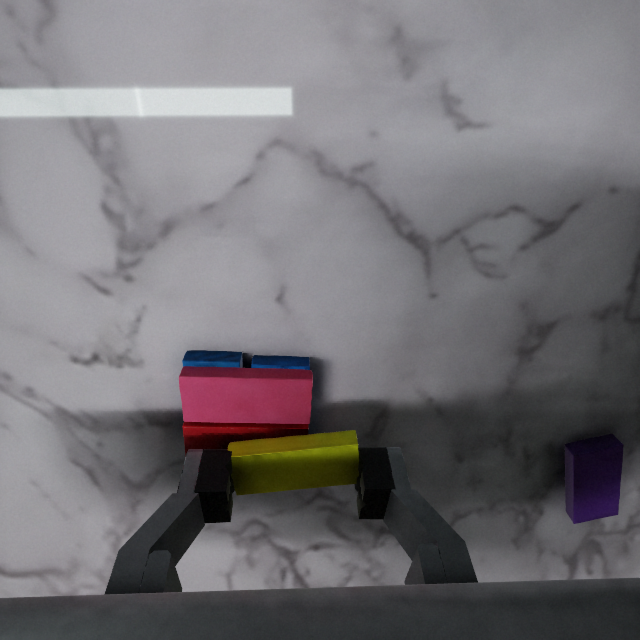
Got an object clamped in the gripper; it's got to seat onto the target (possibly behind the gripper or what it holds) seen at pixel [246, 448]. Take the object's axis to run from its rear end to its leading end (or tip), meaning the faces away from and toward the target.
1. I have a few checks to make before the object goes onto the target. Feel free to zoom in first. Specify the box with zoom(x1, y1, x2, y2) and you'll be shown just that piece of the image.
zoom(120, 260, 490, 630)
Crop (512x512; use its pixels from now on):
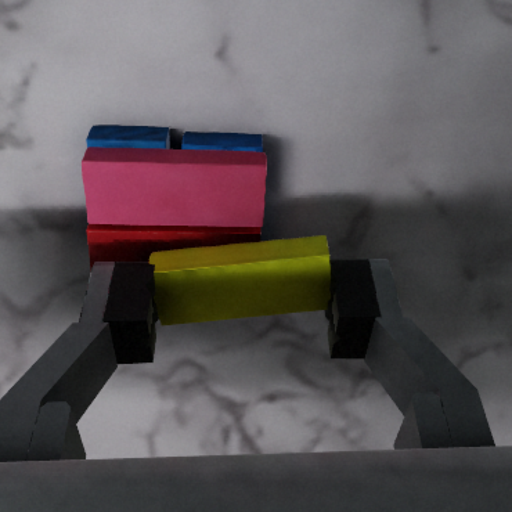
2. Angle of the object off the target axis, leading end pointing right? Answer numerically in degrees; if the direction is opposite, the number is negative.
-1
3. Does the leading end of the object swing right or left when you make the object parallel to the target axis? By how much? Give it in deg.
Right, 1 deg
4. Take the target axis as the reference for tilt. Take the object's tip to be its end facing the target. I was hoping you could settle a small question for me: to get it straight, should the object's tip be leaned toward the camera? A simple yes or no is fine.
No
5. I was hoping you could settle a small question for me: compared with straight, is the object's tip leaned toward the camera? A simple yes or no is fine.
Yes
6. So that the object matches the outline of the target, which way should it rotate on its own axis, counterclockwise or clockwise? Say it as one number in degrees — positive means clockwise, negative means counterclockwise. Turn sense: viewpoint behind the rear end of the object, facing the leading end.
8
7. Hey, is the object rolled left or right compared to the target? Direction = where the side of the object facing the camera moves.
Left
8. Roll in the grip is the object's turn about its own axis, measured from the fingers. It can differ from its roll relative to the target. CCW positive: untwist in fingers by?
-7°
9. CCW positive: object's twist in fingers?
+7°
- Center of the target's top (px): (175, 261)
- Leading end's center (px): (242, 269)
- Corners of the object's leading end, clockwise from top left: (149, 251), (326, 234), (329, 287), (163, 303)
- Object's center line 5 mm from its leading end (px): (242, 286)
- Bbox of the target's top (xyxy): [84, 230, 261, 290]
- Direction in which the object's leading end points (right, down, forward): [-0.06, -0.52, 0.85]
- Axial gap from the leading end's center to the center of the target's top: 3.3 mm
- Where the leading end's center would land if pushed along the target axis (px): (242, 260)
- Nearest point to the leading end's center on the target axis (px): (173, 271)
